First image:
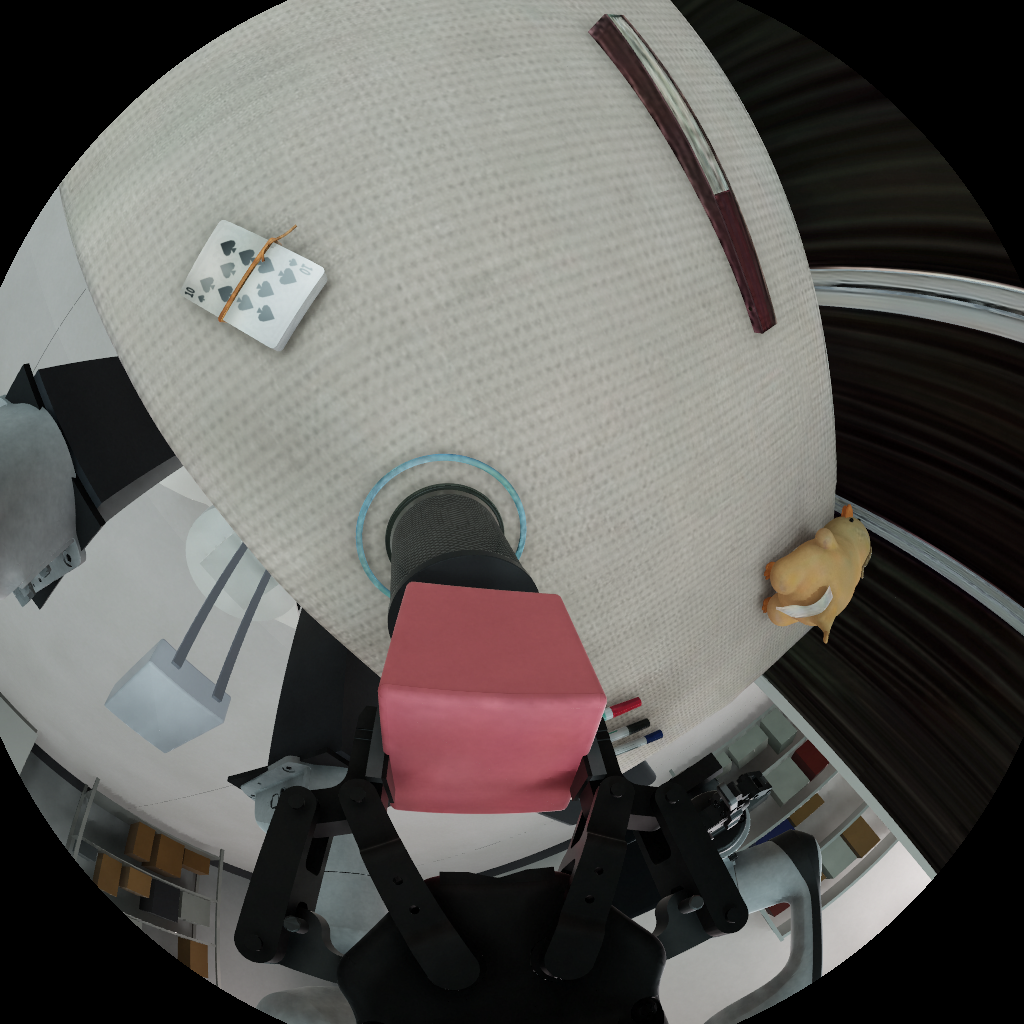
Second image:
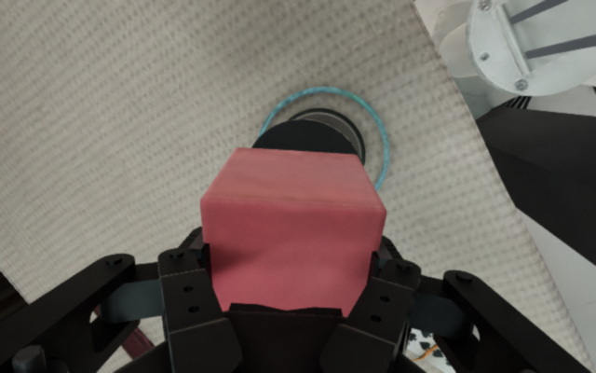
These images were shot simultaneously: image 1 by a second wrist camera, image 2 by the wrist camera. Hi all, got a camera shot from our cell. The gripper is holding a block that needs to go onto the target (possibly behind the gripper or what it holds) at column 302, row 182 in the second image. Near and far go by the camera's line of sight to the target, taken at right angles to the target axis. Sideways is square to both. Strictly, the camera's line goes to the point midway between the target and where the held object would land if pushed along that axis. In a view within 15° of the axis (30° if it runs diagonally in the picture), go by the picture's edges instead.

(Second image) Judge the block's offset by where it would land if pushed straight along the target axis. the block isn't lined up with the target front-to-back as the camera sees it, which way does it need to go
forward, toward the camera
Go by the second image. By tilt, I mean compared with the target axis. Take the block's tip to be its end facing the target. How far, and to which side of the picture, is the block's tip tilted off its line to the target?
12° to the left
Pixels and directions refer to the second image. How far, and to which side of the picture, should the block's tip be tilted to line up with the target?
12° to the right
